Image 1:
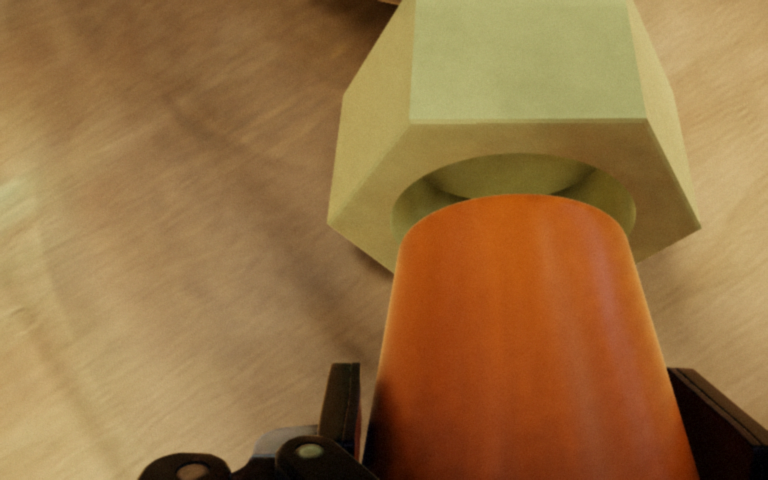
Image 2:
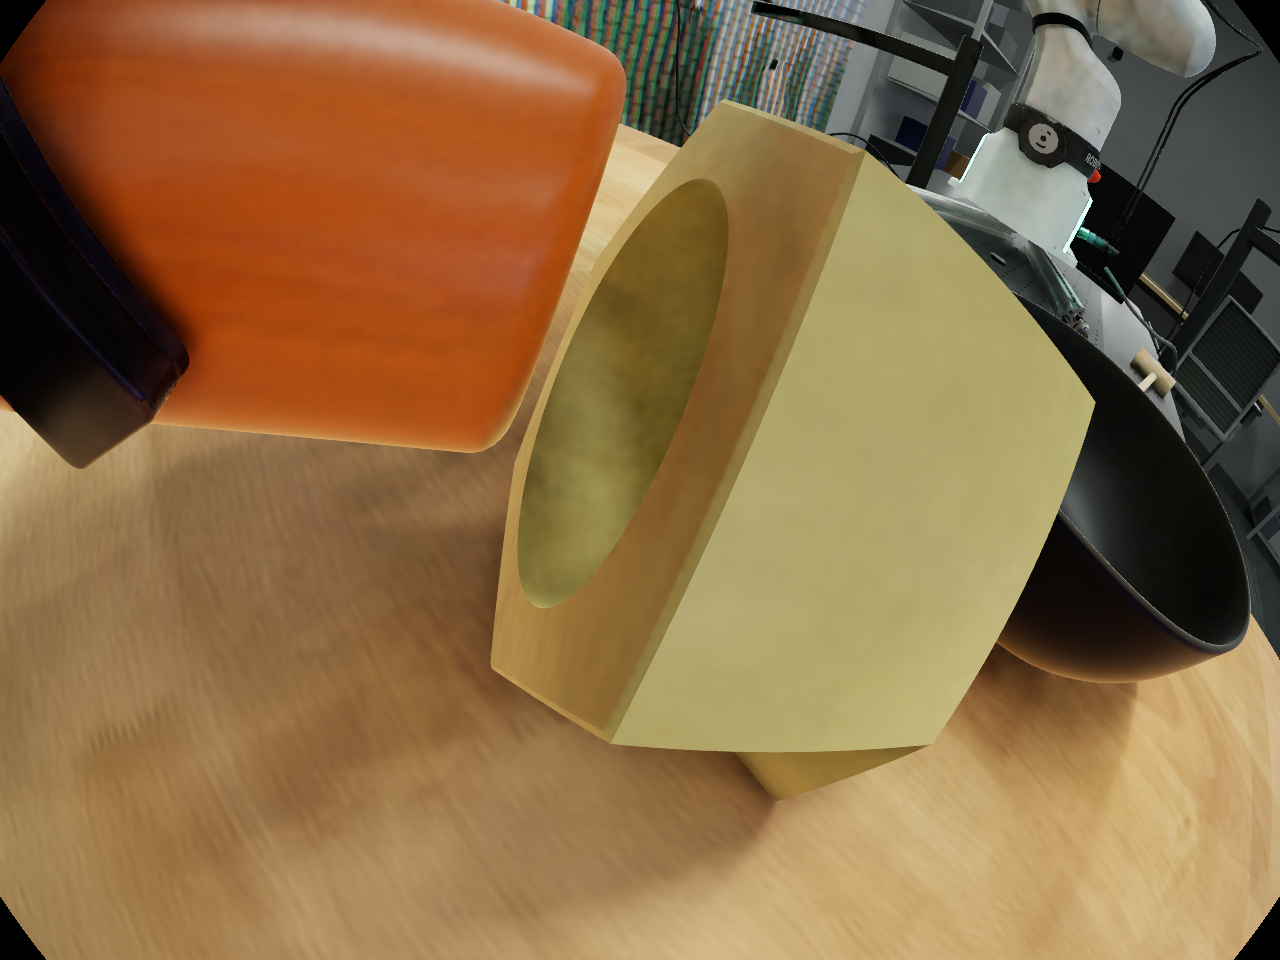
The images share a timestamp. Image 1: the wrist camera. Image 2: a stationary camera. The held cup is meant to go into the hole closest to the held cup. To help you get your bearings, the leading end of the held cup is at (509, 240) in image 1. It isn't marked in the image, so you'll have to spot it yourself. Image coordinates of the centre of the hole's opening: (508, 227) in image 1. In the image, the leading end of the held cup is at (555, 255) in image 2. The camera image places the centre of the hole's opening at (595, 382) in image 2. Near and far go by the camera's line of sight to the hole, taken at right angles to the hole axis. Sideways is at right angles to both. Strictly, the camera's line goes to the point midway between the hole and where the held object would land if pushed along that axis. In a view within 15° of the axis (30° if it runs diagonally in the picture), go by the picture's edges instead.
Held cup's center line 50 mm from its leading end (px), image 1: (519, 441)
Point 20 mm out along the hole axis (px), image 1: (511, 289)
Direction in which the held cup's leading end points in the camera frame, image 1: [0.03, -0.90, 0.43]
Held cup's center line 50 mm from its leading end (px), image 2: (228, 183)
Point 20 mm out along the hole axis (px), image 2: (472, 335)
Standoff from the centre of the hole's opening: 13.7 mm
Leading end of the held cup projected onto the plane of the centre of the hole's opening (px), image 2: (643, 294)
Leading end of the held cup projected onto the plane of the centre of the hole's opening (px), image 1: (507, 196)
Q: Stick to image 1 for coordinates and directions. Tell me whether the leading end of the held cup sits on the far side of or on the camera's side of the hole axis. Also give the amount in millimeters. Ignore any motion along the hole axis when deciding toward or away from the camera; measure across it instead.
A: Camera's side, 15.7 mm
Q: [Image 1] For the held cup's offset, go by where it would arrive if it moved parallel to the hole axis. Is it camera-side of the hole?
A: Yes.
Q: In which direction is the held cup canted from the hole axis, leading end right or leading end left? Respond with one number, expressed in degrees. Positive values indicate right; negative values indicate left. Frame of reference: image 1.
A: -1
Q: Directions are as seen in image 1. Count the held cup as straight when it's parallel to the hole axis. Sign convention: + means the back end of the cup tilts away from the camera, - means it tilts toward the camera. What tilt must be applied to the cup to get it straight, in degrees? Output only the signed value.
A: -5
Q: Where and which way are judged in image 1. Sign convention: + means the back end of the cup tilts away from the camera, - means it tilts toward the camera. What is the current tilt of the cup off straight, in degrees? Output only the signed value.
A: +5
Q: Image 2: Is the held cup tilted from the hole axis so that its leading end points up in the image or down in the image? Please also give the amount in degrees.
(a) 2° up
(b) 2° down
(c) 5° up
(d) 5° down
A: c
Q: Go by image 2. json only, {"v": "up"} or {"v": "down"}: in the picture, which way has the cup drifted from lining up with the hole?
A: {"v": "up"}
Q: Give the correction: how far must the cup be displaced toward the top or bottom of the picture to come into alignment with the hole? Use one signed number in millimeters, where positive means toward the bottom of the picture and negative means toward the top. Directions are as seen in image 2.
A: +14.8 mm
